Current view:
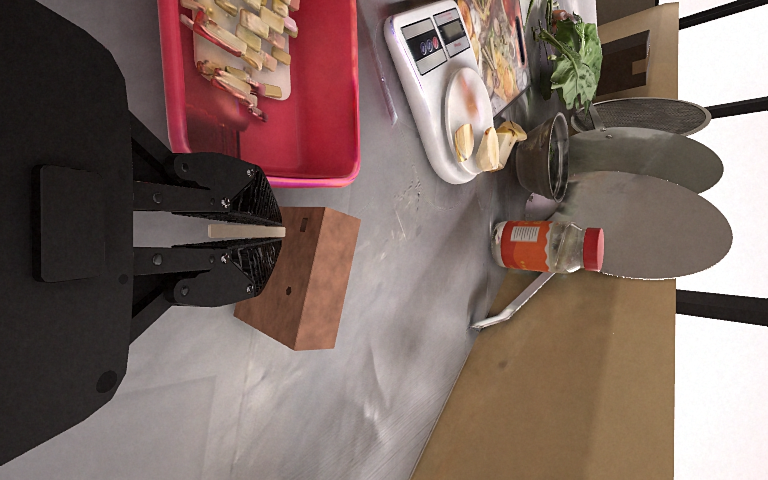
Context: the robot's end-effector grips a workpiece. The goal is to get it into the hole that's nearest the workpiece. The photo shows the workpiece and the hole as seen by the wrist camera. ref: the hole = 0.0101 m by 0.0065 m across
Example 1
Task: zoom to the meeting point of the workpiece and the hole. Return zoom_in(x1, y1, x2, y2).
zoom_in(230, 190, 330, 290)
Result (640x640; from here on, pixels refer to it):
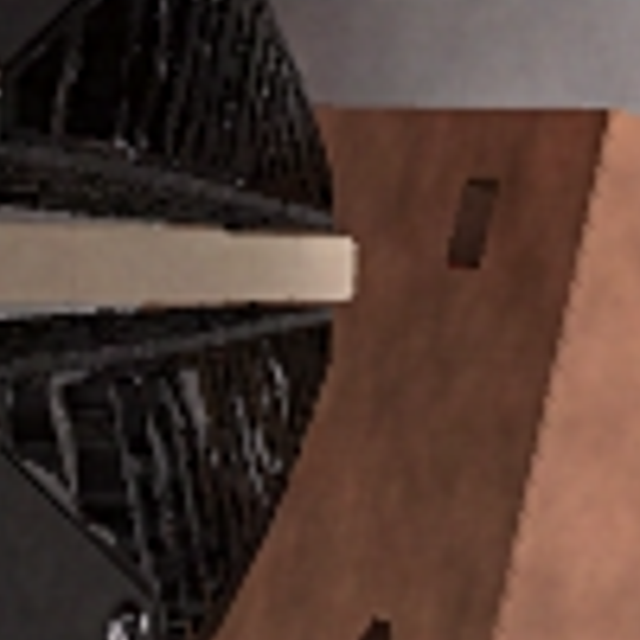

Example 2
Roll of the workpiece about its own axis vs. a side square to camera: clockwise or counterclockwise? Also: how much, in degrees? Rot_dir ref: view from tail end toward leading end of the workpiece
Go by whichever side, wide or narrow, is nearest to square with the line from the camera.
Hard to tell from this view: somewhere between 37° clockwise and 2° counterclockwise. A closer look or another angle would help.

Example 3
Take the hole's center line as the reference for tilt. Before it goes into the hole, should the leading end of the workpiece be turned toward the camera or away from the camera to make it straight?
toward

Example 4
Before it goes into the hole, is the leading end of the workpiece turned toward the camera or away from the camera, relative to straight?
away

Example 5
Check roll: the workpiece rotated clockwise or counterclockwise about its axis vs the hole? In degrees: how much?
Unclear from this view: somewhere between 24° clockwise and 15° counterclockwise. A closer look or another angle would help.

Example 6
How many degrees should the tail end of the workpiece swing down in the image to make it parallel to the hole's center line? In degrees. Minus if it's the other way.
-12

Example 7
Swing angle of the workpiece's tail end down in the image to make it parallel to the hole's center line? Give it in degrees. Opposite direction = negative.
-12

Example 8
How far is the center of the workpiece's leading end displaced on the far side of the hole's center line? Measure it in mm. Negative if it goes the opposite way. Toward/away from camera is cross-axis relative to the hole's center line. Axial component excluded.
3.4

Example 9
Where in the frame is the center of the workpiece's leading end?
(347, 268)

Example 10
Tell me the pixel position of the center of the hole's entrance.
(472, 223)

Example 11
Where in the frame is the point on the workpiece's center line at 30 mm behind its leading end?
(55, 263)

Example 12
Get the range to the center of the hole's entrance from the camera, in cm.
21.9 cm

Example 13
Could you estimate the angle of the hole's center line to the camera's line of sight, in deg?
57°

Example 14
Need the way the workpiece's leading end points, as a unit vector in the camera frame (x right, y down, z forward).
[0.65, -0.01, 0.76]

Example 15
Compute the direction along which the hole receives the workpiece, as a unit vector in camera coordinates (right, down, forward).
[0.64, 0.21, 0.74]

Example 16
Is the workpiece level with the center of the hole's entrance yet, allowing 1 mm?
No

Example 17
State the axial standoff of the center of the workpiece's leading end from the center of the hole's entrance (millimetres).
10.6 mm

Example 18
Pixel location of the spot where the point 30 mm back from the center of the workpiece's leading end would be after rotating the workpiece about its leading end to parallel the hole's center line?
(60, 193)

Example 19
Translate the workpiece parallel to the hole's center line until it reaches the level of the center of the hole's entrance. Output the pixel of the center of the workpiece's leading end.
(434, 290)

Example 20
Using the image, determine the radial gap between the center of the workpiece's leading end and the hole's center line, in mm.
8.6 mm
